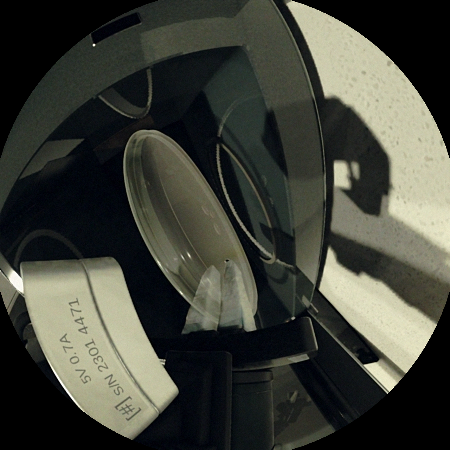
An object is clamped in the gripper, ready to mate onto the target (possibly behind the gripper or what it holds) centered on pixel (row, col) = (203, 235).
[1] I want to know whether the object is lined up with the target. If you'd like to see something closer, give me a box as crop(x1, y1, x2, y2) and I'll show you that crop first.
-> crop(140, 80, 420, 360)
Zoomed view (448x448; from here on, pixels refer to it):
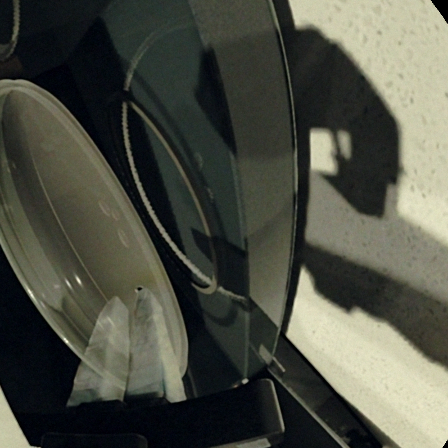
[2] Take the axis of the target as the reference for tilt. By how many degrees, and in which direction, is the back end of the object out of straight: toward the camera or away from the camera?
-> 14°, away from the camera
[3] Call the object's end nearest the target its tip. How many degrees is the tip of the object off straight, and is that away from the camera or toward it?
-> 14°, toward the camera
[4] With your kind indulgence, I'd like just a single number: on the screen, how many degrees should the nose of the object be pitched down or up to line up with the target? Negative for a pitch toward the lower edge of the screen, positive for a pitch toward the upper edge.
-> -2°
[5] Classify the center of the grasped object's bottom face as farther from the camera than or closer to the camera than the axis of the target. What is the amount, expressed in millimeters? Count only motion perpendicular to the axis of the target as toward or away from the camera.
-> Hard to tell from this view: somewhere between 9 mm closer and 8 mm farther. A closer look or another angle would help.
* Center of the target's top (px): x=152, y=197
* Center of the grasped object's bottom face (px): x=120, y=216
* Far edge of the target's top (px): x=138, y=205
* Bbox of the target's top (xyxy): [104, 93, 217, 294]
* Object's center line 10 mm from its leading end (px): x=110, y=222
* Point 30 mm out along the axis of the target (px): x=121, y=213
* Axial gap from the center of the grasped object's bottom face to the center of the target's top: 32 mm
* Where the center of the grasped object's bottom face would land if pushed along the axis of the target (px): x=153, y=199
